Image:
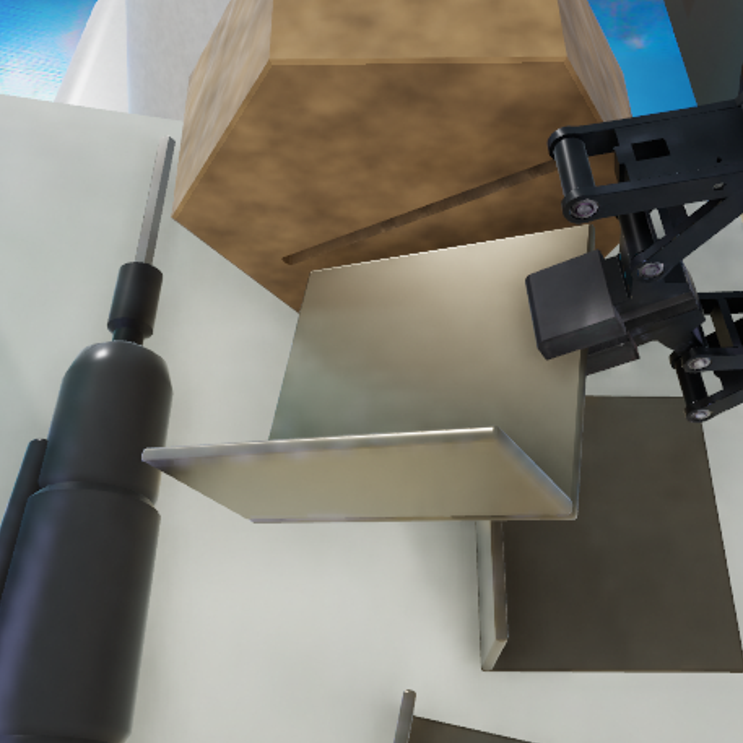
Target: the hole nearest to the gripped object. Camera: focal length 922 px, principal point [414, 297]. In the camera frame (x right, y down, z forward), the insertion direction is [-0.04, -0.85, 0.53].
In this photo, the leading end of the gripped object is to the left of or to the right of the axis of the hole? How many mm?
right, 6.6 mm

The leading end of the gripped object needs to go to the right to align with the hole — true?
no

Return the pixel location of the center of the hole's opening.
[413, 215]

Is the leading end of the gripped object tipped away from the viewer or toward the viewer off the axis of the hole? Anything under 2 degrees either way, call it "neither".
neither

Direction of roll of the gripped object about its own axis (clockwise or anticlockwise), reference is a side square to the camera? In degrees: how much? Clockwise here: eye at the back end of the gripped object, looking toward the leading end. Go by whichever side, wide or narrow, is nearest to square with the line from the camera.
anticlockwise, 31.7 degrees

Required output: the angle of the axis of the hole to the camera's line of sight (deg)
53.2 degrees

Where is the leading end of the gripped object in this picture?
[441, 250]

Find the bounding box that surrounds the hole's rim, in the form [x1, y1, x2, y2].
[279, 157, 565, 266]

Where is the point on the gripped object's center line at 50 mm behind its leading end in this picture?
[411, 434]

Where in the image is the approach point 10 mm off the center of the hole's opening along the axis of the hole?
[415, 247]

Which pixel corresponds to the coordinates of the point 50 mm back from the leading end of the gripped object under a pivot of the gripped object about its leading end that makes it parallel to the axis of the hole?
[453, 434]

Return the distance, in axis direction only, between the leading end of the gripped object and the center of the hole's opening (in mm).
11.0 mm

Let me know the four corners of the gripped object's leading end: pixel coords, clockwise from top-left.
[311, 269], [588, 221], [592, 229], [317, 274]

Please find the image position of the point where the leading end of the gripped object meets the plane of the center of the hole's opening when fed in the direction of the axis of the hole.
[439, 215]

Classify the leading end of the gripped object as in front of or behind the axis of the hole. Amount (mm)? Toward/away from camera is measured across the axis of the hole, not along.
behind, 0.5 mm
